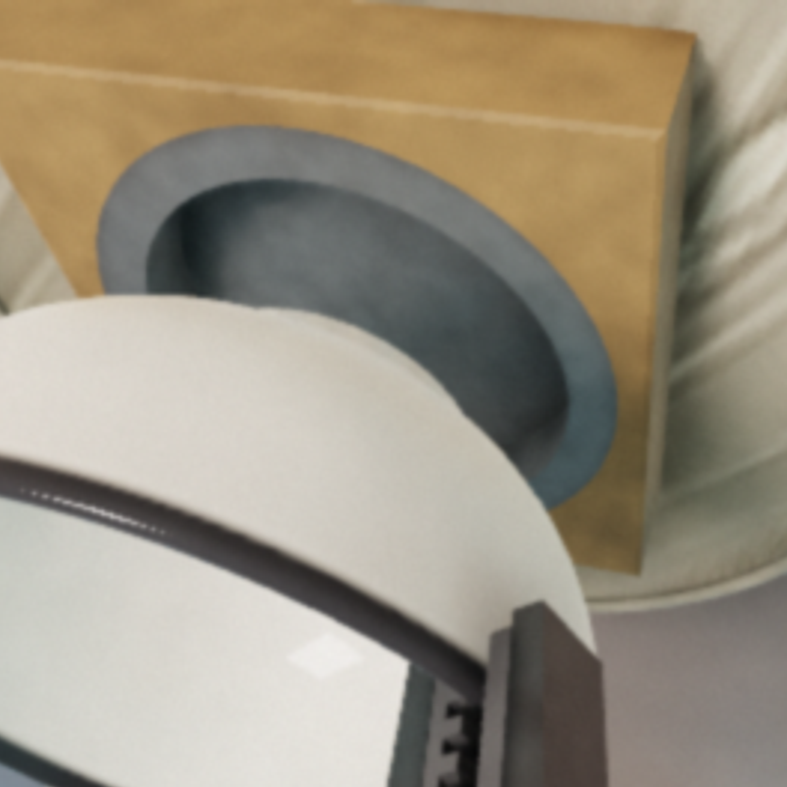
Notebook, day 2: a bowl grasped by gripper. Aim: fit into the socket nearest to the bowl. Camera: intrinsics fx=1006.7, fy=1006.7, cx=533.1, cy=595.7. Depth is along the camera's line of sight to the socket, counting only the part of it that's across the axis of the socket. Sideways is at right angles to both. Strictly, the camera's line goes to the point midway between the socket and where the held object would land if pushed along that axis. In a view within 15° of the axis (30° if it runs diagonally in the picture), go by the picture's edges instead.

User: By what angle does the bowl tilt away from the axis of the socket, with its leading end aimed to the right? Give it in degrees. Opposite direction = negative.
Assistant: 0

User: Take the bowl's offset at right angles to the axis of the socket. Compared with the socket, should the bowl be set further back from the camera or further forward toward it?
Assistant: Further back

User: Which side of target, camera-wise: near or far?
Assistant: Near.

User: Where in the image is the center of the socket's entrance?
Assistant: [357, 368]

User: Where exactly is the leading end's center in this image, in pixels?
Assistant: [335, 419]

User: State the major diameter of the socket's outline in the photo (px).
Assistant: 455

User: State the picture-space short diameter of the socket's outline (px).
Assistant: 273

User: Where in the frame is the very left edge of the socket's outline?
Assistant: [146, 263]

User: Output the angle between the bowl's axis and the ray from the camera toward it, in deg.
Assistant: 55

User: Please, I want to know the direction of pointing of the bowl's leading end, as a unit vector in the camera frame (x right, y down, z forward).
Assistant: [0.25, -0.83, 0.50]

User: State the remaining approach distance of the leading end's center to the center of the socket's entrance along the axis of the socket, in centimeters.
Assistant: 2.1 cm

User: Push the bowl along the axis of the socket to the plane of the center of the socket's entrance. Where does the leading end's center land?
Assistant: [378, 327]

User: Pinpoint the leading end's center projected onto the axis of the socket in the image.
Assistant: [317, 457]
